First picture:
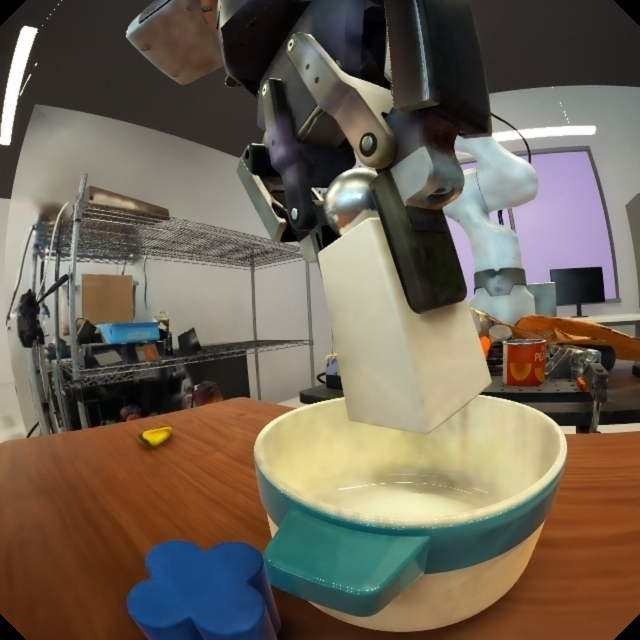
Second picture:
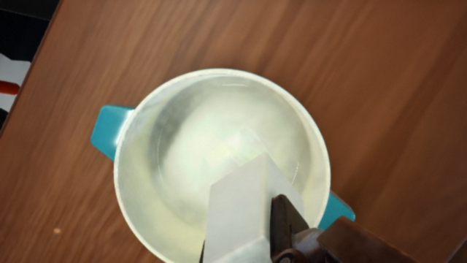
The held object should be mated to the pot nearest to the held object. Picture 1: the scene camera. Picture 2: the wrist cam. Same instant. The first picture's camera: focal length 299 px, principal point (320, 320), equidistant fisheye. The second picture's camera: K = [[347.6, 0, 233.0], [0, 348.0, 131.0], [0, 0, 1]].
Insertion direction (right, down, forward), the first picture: [0.04, 1.00, -0.01]
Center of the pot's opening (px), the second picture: (218, 180)
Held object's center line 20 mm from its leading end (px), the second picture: (256, 216)
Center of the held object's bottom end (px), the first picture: (421, 404)
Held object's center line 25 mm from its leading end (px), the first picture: (402, 330)
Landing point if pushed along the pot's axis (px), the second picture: (257, 183)
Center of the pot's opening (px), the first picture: (410, 427)
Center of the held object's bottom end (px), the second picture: (257, 192)
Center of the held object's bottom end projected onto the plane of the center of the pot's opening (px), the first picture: (419, 449)
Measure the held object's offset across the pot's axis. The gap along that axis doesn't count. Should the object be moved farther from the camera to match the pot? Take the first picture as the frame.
Yes
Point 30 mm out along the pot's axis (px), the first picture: (411, 354)
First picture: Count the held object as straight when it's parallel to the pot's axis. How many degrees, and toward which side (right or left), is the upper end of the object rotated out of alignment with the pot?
13.0° to the left
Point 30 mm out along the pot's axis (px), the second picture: (211, 199)
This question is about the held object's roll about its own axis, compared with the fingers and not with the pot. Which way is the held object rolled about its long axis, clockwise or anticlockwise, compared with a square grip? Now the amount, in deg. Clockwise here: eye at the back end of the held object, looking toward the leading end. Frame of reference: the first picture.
1.1 deg clockwise
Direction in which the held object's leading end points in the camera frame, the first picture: [0.27, 0.96, -0.02]
